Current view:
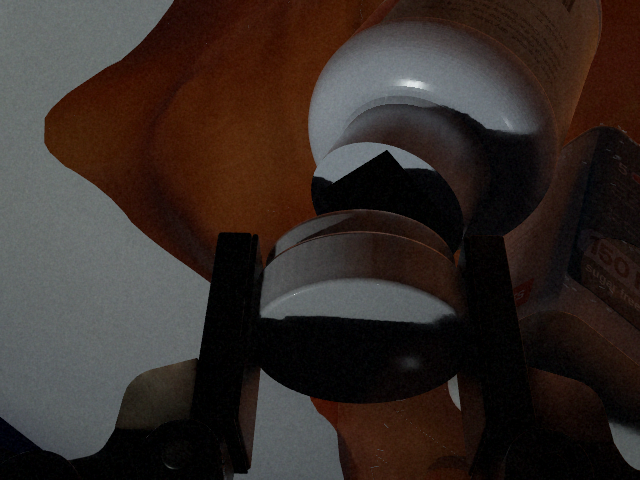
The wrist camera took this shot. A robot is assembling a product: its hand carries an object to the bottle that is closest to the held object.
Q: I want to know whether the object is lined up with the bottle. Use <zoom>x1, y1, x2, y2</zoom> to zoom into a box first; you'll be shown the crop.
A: <zoom>180, 100, 550, 470</zoom>
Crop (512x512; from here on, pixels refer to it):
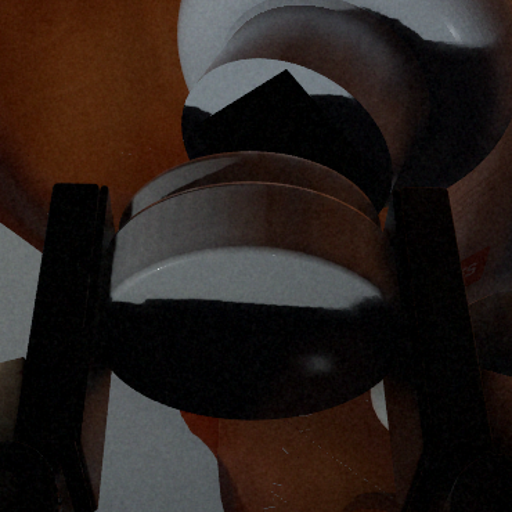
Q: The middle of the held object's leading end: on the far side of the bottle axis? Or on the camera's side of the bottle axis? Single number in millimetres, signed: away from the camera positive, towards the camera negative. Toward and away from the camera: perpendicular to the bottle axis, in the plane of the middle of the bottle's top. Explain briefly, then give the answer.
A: Leading end at (248, 242), bottle at (282, 155)
Gap along the axis ≈ 12.0 mm
Pushed straight on, it lands at (280, 189)
Its miss has a component of 30.6 px away from the camera
Scale that way ≈ 4.93 px/mm
Offset = 30.6 / 4.93 = 6.2 mm
Answer: 6.2
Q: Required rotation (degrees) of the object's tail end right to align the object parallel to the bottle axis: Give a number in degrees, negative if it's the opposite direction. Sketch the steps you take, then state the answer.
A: Leading end at (248, 242)
10 mm back along its center line: (248, 302)
If it were straight, that would be at (220, 292)
The difference has a component of 29.8 px right
At about 7.64 px/mm, that's 29.8 / 7.64 = 3.9 mm
Its tail end leans asin(3.9 / 10) = 23° that way, so its leading end points left
Answer: -23
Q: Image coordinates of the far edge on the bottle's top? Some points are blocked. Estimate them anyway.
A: (244, 220)
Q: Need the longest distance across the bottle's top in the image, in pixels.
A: 226
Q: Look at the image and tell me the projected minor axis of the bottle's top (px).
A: 163
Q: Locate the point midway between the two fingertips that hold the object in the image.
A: (248, 224)
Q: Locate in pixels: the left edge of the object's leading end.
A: (122, 212)
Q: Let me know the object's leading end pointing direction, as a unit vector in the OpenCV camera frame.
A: [0.04, -0.75, 0.66]
